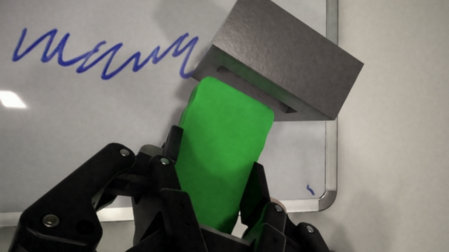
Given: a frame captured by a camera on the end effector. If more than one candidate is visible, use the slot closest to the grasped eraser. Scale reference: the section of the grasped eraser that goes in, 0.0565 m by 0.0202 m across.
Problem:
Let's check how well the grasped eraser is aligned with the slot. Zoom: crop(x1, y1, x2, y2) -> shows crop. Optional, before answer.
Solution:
crop(110, 42, 320, 252)
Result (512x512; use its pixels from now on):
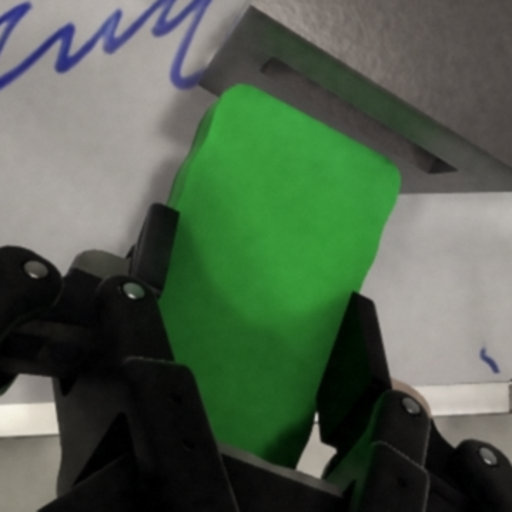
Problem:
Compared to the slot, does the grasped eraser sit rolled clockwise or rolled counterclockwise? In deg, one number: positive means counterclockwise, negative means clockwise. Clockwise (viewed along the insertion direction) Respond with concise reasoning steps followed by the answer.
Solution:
Across its leading end, its midline runs from (232,88) to (384,167)
Matched to the slot, that would run from (231,89) to (386,166)
So it's rolled about 3° clockwise
So: -3
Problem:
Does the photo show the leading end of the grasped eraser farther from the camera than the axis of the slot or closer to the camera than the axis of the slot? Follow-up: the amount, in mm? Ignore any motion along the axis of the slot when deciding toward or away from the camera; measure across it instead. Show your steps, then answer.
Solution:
Leading end at (310,129), slot at (356,119)
Gap along the axis ≈ 7.6 mm
Pushed straight in, it lands at (323,105)
Its miss has a component of 3.6 px farther from the camera
Scale that way ≈ 0.84 px/mm
Offset = 3.6 / 0.84 = 4.3 mm
So: farther, 4.3 mm
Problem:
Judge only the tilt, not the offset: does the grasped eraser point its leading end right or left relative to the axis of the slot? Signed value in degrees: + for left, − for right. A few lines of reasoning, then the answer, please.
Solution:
Leading end at (310,129)
50 mm back along its center line: (244,294)
If it were straight, that would be at (223,286)
The difference has a component of 22.3 px right
At about 3.73 px/mm, that's 22.3 / 3.73 = 6.0 mm
Its back end leans asin(6.0 / 50) = 7° that way, so its leading end points left
So: 7
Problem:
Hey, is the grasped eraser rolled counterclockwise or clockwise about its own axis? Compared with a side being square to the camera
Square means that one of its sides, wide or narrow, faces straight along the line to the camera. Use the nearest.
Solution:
clockwise
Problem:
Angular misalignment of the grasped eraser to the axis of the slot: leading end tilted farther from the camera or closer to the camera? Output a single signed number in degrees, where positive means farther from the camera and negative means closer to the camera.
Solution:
10
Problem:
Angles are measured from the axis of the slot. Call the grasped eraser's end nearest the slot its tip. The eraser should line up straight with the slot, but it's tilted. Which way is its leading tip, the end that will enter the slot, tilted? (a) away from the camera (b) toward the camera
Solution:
a
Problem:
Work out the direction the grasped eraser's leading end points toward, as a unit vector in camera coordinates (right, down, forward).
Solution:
[0.36, -0.89, 0.27]
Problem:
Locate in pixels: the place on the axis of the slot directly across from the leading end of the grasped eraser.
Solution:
(343,143)
